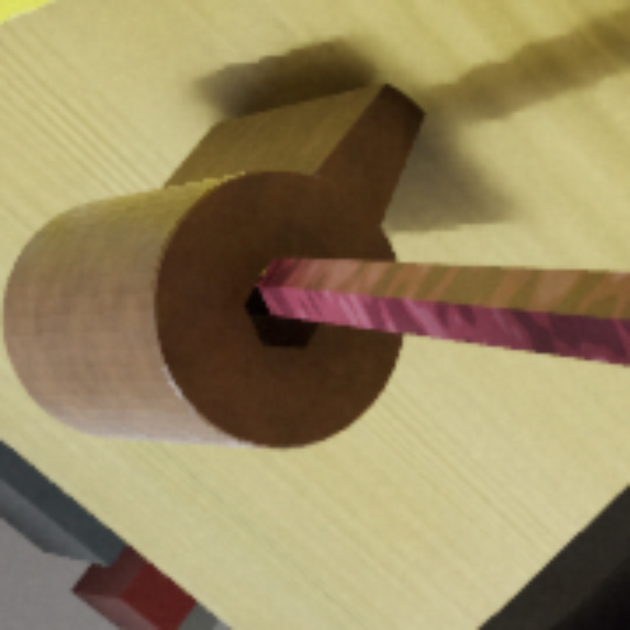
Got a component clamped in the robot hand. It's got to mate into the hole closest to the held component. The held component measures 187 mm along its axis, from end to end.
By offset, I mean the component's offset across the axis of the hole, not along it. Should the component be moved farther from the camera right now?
Yes
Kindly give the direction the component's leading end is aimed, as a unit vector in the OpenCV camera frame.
[-0.40, -0.03, 0.92]
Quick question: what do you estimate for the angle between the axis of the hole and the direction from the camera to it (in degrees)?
26°
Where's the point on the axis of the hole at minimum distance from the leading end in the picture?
(297, 308)
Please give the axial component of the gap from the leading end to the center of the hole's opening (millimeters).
3.1 mm
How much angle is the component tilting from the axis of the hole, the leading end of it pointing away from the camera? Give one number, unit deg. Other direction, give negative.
+12
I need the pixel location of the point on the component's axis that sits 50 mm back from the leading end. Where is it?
(436, 299)
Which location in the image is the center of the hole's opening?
(285, 308)
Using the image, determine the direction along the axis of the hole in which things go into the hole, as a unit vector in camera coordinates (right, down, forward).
[-0.57, 0.03, 0.82]
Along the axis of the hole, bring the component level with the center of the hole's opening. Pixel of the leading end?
(277, 287)
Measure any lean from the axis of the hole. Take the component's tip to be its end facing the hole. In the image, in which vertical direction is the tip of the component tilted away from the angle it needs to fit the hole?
Up
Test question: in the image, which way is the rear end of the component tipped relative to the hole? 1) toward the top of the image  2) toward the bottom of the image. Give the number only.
2
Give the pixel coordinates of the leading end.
(289, 286)
